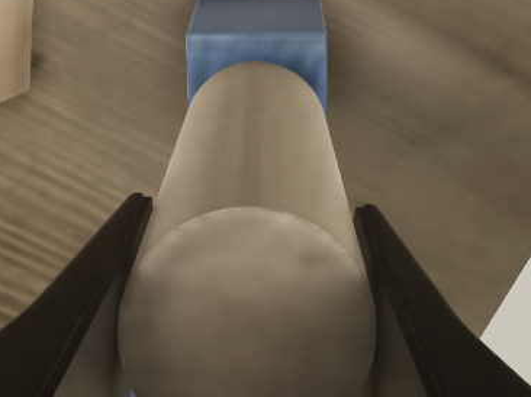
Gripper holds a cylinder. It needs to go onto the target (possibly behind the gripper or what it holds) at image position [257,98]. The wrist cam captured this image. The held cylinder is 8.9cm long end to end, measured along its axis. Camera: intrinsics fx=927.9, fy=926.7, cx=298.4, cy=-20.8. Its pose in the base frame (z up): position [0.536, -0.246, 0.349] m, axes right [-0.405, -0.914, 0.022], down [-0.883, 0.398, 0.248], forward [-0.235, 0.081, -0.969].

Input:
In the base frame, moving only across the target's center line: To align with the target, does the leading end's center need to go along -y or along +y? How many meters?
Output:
-y, 0.0025 m
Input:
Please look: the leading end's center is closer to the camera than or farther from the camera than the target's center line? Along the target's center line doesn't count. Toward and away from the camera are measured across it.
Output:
farther
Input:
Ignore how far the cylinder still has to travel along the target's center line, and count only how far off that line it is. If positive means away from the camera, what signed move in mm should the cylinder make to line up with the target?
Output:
-5.5 mm
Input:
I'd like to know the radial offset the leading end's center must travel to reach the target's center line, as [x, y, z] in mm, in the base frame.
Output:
[4.9, -2.5, 0.0]
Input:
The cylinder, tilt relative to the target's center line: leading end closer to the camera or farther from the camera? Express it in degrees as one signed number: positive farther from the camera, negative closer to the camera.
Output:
9
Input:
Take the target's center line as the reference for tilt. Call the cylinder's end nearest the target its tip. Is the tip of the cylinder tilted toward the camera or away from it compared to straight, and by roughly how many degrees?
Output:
Away from the camera, 9°
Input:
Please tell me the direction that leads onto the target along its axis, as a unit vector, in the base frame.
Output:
[0.00, 0.00, -1.00]
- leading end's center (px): [255, 130]
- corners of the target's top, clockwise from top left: [184, 33], [327, 32], [326, 160], [189, 162]
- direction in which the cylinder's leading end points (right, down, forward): [-0.04, -0.09, 0.99]
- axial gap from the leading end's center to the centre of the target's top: 0.0041 m
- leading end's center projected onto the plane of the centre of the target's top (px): [256, 122]
